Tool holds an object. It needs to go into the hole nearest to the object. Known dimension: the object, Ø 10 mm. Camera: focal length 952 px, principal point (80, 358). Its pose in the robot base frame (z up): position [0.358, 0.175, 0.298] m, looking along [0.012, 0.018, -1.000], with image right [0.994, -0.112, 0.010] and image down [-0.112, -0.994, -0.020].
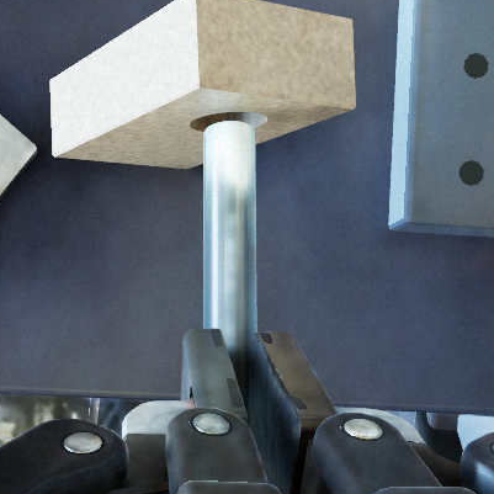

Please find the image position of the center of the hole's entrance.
(228, 122)
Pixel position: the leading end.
(229, 130)
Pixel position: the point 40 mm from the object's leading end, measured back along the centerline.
(230, 328)
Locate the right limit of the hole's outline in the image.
(267, 119)
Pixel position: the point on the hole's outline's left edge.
(189, 125)
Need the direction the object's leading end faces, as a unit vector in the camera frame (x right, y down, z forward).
[0.03, -0.98, 0.19]
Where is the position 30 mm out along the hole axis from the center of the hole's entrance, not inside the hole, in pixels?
(233, 269)
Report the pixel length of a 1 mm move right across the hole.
5.0
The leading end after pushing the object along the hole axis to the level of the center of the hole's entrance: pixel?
(228, 115)
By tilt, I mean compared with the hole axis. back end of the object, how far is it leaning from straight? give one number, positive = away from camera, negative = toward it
-10°
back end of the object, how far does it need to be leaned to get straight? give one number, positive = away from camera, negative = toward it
+10°
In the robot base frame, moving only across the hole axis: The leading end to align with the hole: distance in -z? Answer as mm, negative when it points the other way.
5.2
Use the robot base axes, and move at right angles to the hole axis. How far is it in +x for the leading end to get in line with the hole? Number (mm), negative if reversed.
0.8
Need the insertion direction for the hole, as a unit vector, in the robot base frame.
[0.08, 1.00, 0.00]
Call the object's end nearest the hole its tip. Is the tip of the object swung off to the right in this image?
Yes.
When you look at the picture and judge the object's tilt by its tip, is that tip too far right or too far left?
The tip is too far right.
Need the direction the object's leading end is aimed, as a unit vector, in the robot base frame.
[0.14, 0.98, -0.17]
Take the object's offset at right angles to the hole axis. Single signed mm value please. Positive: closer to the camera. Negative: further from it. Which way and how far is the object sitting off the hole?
5.3
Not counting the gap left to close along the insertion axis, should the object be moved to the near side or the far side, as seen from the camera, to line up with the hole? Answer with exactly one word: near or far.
far
